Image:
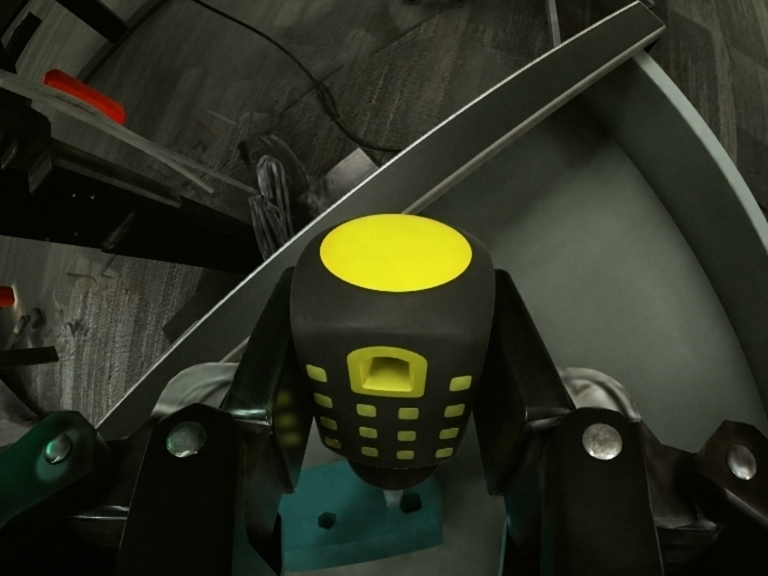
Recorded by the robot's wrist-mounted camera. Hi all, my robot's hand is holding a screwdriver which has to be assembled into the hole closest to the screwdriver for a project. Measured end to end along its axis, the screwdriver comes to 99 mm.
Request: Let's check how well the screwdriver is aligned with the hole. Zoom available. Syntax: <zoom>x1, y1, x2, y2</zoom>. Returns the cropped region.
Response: <zoom>340, 450, 440, 550</zoom>
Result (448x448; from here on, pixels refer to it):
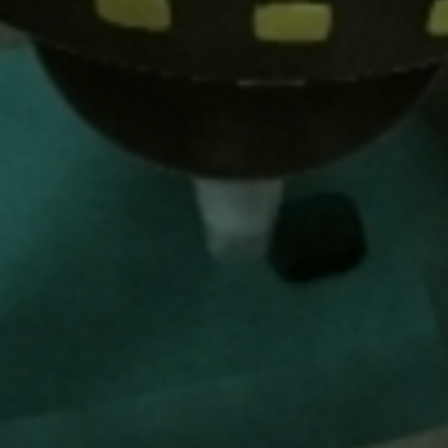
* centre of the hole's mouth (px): [314, 236]
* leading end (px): [237, 250]
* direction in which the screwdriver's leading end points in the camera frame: [0.01, 0.80, 0.60]
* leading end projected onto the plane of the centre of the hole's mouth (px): [251, 283]

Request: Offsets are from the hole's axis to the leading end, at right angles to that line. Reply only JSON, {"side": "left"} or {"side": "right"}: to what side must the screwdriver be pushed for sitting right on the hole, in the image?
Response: {"side": "right"}

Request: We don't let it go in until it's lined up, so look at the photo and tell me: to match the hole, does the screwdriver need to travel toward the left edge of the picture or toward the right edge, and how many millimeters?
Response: Toward the right edge, 5.8 mm

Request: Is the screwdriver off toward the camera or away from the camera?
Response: toward the camera

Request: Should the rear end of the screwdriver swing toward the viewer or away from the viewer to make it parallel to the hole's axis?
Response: away
